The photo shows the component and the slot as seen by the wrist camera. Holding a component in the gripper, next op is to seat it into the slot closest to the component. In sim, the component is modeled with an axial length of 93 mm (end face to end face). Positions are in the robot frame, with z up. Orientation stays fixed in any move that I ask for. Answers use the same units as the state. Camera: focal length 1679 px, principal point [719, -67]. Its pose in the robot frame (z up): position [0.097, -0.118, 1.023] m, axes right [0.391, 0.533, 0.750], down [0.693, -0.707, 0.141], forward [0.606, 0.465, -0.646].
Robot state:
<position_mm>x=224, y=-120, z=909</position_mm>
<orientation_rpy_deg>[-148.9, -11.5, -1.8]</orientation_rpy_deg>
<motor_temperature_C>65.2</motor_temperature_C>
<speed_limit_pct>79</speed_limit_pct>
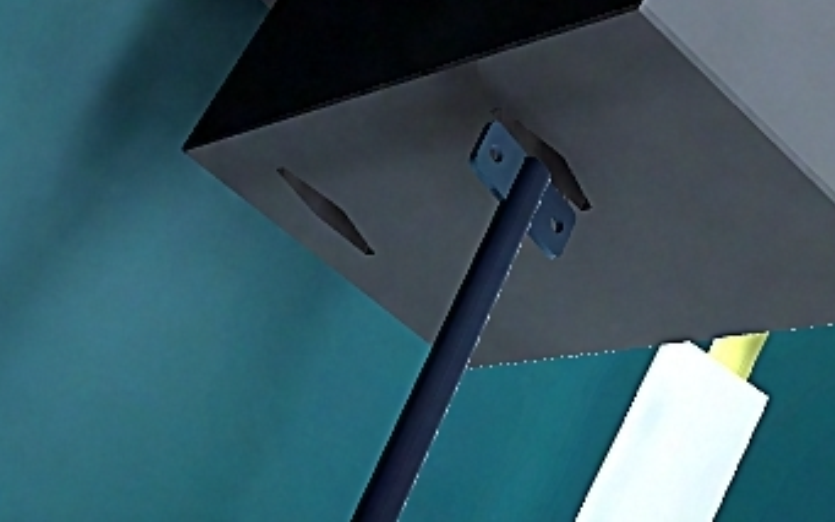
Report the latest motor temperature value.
65.2 C
